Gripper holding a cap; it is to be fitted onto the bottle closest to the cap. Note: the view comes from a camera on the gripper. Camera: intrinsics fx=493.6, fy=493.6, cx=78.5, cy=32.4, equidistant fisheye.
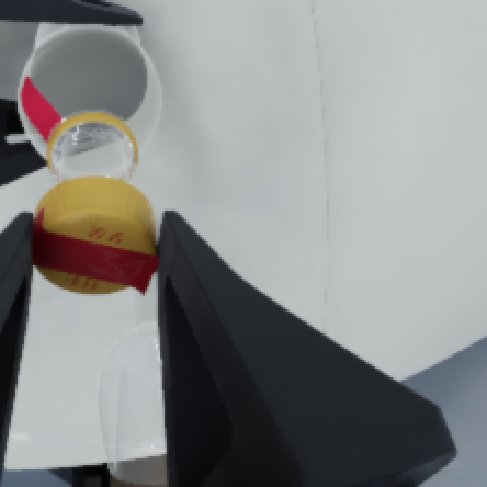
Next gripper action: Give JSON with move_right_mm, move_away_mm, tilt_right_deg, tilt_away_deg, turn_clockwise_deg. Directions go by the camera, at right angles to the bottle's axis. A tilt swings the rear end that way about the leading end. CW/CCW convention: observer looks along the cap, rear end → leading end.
{"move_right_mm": 0.1, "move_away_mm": 8.4, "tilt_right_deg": 2, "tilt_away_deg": -5, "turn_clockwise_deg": 0}
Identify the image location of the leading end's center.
(94, 222)
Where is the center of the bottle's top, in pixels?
(93, 177)
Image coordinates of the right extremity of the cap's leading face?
(154, 220)
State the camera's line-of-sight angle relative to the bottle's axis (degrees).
33
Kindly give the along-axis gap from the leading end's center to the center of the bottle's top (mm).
33.3
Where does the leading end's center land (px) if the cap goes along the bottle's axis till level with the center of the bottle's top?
(92, 155)
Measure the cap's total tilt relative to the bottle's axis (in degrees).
6
